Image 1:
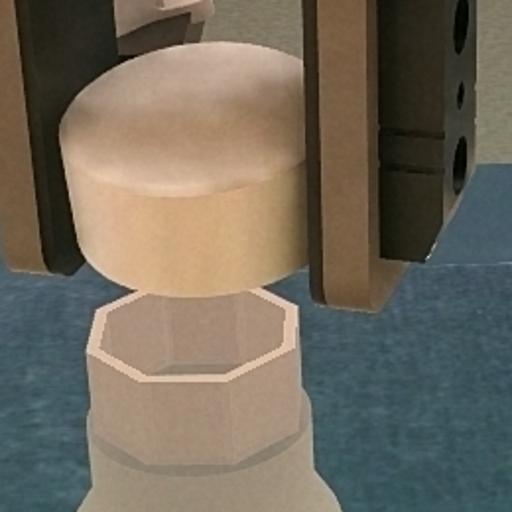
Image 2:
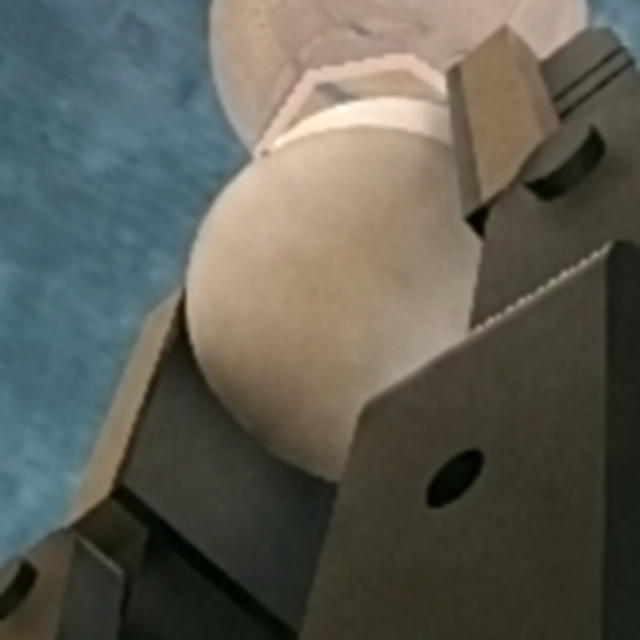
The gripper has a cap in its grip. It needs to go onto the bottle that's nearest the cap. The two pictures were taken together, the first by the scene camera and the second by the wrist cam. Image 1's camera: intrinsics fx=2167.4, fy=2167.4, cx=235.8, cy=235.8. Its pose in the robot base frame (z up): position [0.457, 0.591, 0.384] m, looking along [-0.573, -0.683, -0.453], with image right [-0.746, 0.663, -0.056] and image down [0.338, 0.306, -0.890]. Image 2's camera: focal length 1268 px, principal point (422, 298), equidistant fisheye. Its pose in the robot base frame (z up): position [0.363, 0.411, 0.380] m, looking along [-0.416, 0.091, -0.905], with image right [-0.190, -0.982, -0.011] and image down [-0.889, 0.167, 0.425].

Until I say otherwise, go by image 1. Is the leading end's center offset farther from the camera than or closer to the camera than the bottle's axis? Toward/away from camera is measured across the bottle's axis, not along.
farther
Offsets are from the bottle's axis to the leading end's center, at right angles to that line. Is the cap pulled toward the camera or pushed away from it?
pushed
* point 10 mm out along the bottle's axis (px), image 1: (187, 249)
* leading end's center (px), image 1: (211, 214)
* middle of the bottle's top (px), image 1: (193, 328)
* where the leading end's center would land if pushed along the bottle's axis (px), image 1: (218, 312)
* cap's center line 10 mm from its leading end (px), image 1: (201, 139)
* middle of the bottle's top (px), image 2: (381, 176)
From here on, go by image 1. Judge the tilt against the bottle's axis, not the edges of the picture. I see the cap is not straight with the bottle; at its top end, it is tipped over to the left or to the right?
It is tipped to the left.
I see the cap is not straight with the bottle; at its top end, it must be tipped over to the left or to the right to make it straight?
It must be tipped to the right.
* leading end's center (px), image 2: (392, 267)
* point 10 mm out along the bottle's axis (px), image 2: (376, 214)
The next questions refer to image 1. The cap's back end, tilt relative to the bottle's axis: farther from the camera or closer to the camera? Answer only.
closer
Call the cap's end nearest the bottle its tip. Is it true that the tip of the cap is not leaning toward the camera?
Yes
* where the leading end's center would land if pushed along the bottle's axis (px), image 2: (397, 215)
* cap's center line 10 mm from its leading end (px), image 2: (376, 303)
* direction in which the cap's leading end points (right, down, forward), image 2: [0.11, -0.31, 0.94]
